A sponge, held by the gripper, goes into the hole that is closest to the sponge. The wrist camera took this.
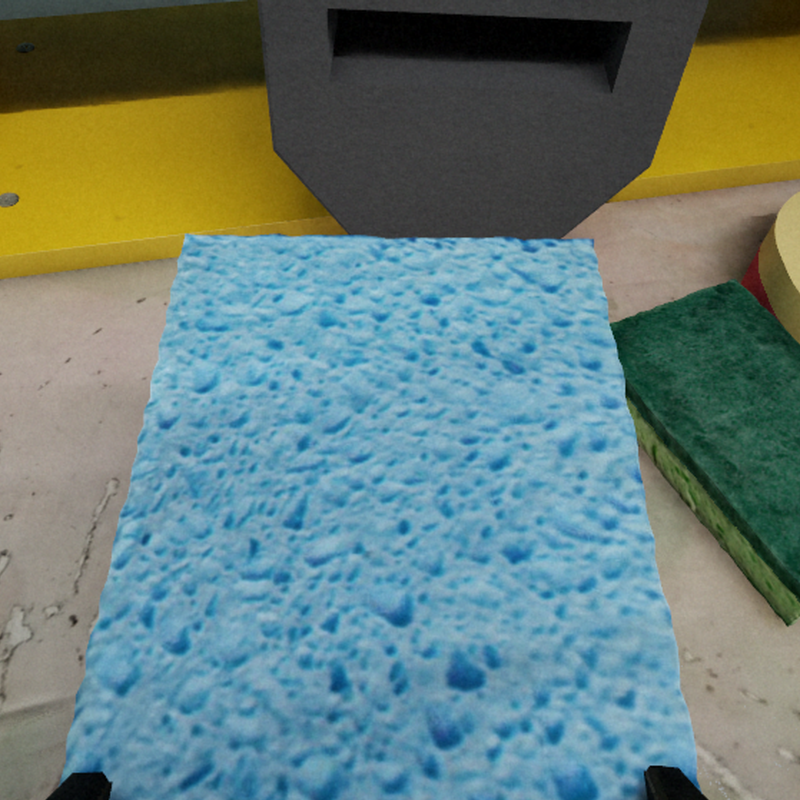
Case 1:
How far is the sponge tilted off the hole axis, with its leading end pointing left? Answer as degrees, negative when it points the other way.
1
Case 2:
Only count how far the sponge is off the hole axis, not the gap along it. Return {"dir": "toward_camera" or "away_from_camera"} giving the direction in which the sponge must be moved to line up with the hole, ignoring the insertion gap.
{"dir": "away_from_camera"}
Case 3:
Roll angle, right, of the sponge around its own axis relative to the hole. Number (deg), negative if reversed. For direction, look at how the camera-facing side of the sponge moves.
-1
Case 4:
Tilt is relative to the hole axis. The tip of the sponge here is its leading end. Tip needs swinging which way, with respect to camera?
Away from the camera.
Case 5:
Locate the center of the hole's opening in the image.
[474, 53]
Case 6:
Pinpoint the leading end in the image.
[387, 260]
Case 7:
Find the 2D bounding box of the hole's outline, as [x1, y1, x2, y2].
[326, 8, 632, 94]
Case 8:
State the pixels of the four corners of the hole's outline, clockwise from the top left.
[326, 8], [632, 21], [612, 94], [328, 81]
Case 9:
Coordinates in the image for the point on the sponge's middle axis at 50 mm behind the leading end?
[384, 493]
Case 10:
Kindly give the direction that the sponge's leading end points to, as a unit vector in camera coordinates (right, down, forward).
[0.01, -0.83, 0.56]
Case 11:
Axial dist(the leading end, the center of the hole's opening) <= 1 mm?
No
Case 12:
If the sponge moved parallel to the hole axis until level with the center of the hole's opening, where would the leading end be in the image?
[400, 15]
